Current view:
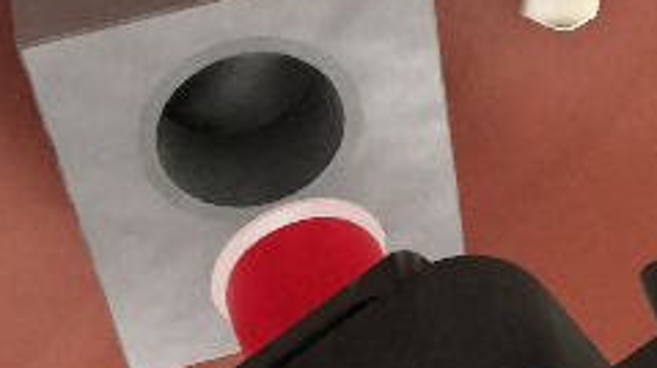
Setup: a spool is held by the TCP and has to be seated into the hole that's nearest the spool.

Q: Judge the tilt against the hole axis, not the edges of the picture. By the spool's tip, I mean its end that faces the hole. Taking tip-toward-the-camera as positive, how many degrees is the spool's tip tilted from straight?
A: 7 degrees

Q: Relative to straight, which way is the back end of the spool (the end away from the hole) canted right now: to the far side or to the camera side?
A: Far side

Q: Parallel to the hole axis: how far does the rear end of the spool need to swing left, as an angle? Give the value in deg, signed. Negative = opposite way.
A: 5

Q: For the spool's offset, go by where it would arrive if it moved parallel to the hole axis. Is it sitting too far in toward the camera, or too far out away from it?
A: Too far out away from it

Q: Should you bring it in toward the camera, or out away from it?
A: In toward the camera
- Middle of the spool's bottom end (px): (297, 263)
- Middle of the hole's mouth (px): (251, 132)
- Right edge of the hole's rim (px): (343, 105)
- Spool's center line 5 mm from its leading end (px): (310, 292)
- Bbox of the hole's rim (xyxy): [156, 52, 345, 207]
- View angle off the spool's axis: 50°
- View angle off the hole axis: 38°
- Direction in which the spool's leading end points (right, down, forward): [-0.34, -0.70, 0.63]
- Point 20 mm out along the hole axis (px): (281, 230)
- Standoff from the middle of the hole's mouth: 18.3 mm
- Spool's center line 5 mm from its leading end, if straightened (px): (305, 289)
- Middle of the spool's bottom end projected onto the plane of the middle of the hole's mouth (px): (270, 173)
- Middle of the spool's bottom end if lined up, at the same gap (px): (278, 221)
